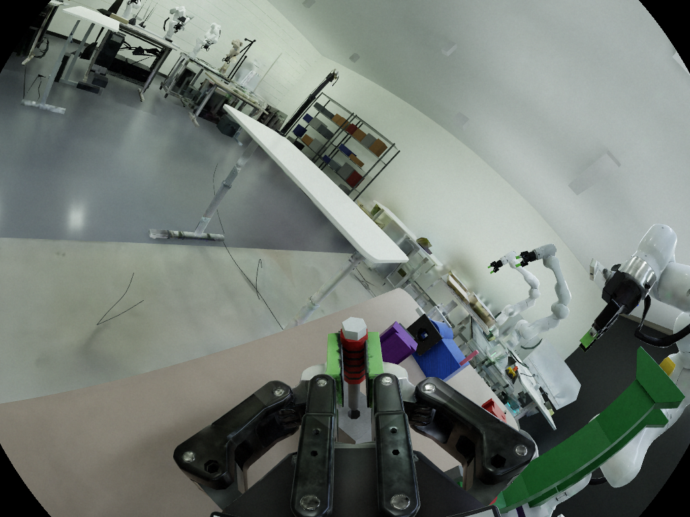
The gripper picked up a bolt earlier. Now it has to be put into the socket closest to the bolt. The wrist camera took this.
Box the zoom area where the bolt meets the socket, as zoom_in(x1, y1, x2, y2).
zoom_in(290, 370, 390, 470)
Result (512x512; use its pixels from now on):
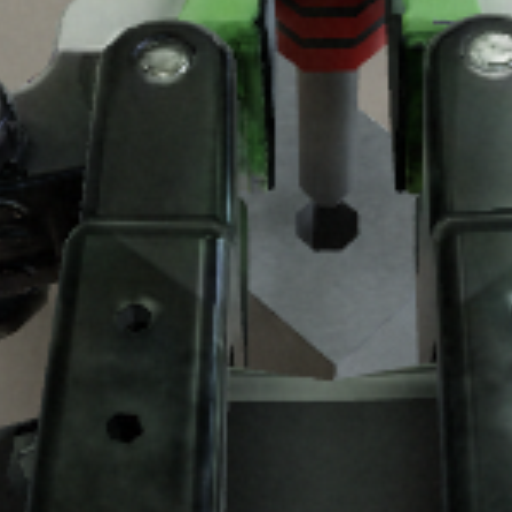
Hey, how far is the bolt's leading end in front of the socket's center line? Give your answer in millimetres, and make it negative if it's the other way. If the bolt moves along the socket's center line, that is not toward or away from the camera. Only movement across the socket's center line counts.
-2
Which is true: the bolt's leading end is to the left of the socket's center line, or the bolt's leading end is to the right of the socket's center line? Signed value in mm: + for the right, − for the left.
0
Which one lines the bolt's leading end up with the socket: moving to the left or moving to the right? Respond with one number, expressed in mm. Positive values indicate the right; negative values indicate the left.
0
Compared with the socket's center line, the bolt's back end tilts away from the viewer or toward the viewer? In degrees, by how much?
Away, 2°
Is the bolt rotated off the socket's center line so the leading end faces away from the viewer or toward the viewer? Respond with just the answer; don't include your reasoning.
Toward
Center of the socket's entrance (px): (327, 224)
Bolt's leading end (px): (327, 194)
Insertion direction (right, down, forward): [0.00, 0.87, 0.48]
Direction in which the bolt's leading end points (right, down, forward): [0.02, 0.89, 0.45]
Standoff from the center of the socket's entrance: 5 mm
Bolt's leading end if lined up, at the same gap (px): (328, 207)
